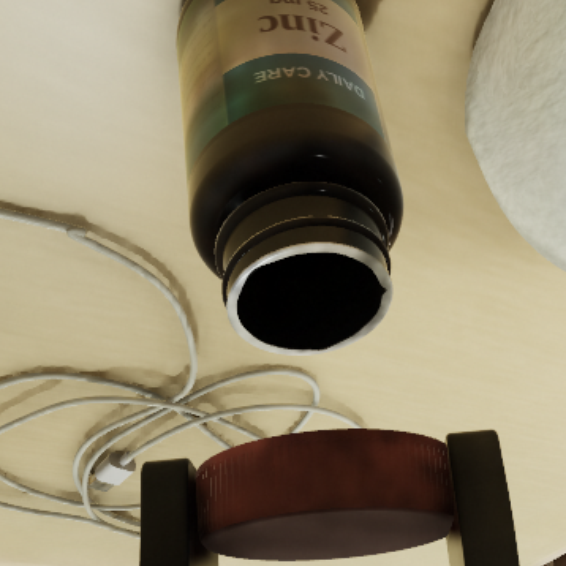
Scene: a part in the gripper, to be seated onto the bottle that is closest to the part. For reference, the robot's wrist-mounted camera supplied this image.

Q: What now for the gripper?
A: Swing the part's tail end 4 degrees right and 12 degrees to the near side, pivoting on its leading end. Shift the part 1.7 mm right and 20.5 mm to the far side. Then slide it straight on.

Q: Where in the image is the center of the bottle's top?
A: (310, 306)

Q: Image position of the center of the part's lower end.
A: (326, 471)

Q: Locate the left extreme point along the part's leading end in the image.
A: (197, 481)

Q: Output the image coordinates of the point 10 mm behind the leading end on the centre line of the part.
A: (330, 533)

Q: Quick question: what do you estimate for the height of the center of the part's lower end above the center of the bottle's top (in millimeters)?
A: 49.7

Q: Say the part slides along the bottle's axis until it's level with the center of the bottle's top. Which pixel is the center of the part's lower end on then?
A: (291, 236)

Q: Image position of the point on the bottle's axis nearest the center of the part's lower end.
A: (343, 521)
